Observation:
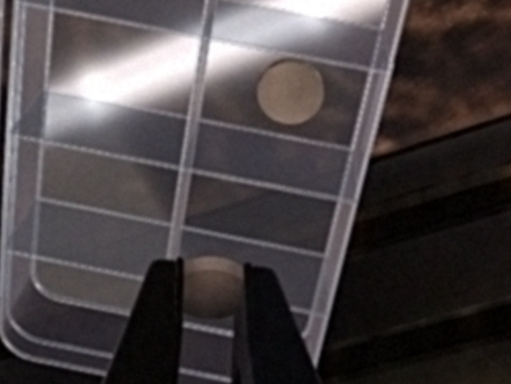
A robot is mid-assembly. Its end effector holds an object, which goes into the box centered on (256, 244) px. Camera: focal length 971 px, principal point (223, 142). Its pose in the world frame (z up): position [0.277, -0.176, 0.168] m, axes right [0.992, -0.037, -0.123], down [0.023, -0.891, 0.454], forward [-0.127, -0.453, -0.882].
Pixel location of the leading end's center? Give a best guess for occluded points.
(210, 275)
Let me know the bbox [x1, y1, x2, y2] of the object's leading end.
[171, 250, 249, 299]
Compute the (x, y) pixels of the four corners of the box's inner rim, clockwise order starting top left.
(183, 170), (352, 203), (325, 313), (166, 281)
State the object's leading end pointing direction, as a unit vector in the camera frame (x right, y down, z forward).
[0.00, -0.69, 0.72]
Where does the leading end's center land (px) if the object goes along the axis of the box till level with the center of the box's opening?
(230, 190)
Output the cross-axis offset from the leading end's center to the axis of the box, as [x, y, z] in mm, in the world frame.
[4.3, -11.0, 0.0]
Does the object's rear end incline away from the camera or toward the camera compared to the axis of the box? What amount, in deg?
Away, 15.3 degrees
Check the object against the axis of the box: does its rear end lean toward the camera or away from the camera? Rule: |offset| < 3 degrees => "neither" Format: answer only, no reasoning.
Away
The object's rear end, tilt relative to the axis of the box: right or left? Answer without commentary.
Right
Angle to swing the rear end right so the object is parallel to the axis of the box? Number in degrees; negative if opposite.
-9.5
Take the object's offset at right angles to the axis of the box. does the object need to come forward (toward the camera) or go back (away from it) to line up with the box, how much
back, 10 mm
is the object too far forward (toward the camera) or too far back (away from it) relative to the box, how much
too far forward, 10 mm
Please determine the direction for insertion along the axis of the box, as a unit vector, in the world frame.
[0.00, 0.00, -1.00]
